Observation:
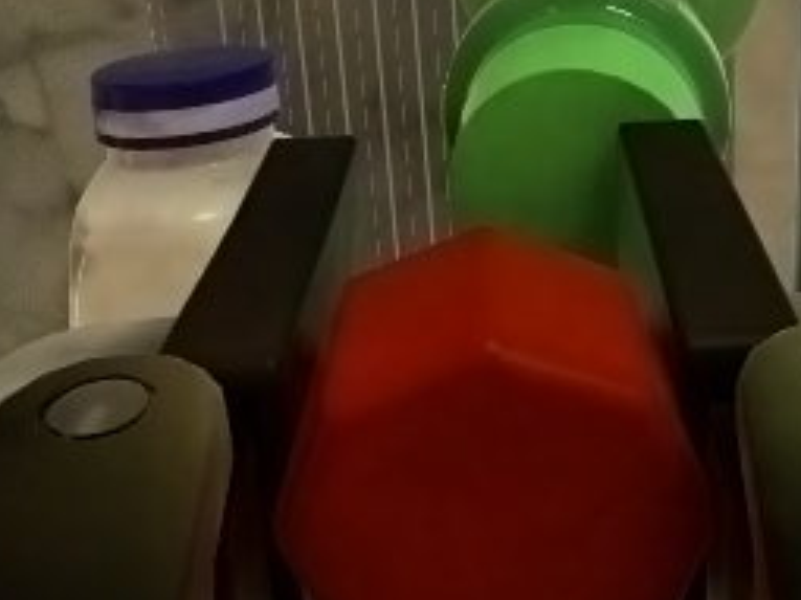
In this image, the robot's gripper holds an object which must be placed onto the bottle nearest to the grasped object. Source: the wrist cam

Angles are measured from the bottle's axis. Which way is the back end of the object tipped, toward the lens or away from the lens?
Toward the lens

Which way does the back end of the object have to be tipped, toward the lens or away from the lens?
Away from the lens

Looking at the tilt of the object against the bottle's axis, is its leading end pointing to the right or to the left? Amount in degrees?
7° left

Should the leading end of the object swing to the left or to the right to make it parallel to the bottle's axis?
right

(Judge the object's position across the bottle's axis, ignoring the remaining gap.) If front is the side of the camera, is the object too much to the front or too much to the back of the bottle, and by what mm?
Too much to the back, 2.8 mm.
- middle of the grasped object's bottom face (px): x=493, y=401
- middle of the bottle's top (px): x=574, y=189
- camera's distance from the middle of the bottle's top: 10.3 cm
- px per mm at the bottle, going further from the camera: 10.8
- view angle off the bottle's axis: 24°
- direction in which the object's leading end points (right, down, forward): [-0.02, -0.30, 0.95]
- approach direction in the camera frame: [0.11, -0.31, 0.95]
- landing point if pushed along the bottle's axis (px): x=535, y=212
